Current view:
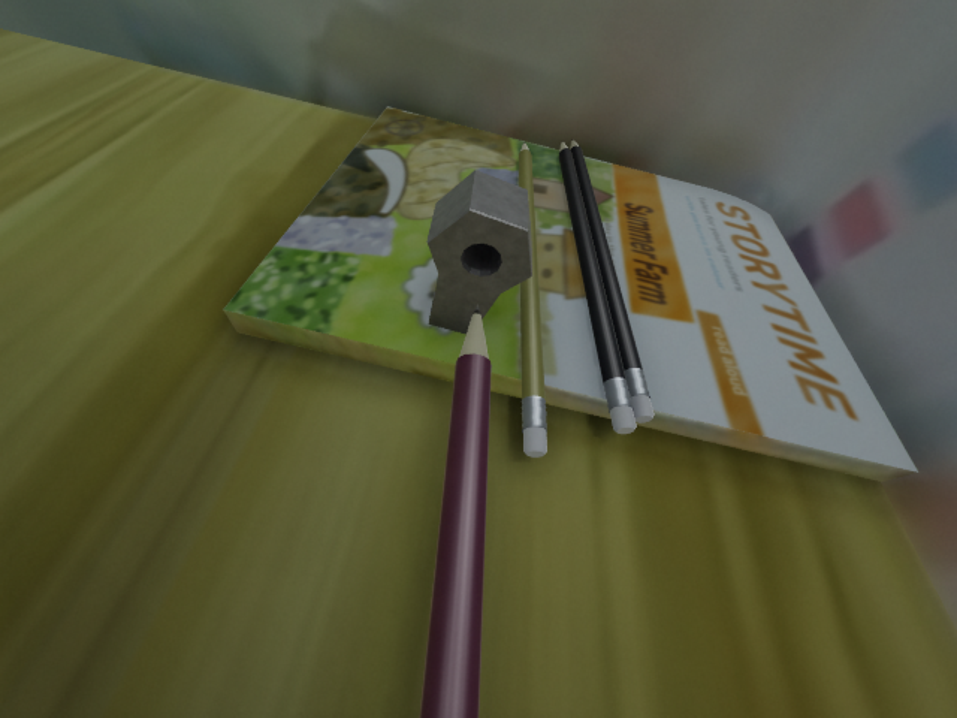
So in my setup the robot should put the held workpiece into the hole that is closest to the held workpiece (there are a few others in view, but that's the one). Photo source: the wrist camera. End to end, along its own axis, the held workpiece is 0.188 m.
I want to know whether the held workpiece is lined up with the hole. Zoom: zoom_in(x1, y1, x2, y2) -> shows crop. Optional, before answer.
zoom_in(360, 170, 620, 430)
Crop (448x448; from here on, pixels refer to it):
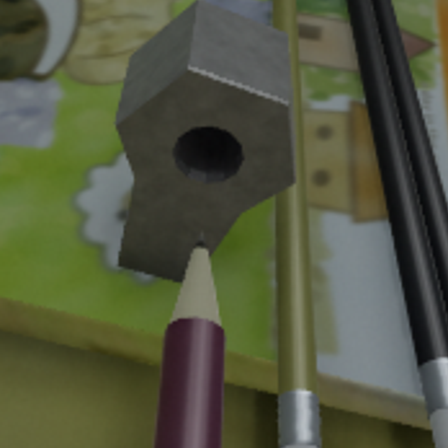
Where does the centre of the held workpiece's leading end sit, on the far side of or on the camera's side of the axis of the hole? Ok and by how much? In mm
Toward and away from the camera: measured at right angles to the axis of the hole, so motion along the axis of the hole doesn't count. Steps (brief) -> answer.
Leading end at (202, 230), hole at (208, 156)
Gap along the axis ≈ 19.6 mm
Pushed straight in, it lands at (211, 137)
Its miss has a component of 19.1 px towards the camera
Scale that way ≈ 5.17 px/mm
Offset = 19.1 / 5.17 = 3.7 mm
So: camera's side, 3.7 mm
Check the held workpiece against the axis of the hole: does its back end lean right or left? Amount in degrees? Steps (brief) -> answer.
Leading end at (202, 230)
30 mm back along its center line: (188, 434)
If it were straight, that would be at (182, 432)
The difference has a component of 6.0 px right
At about 9.17 px/mm, that's 6.0 / 9.17 = 0.7 mm
Its back end leans asin(0.7 / 30) = 1° that way, so its leading end points left
So: right, 1 degree
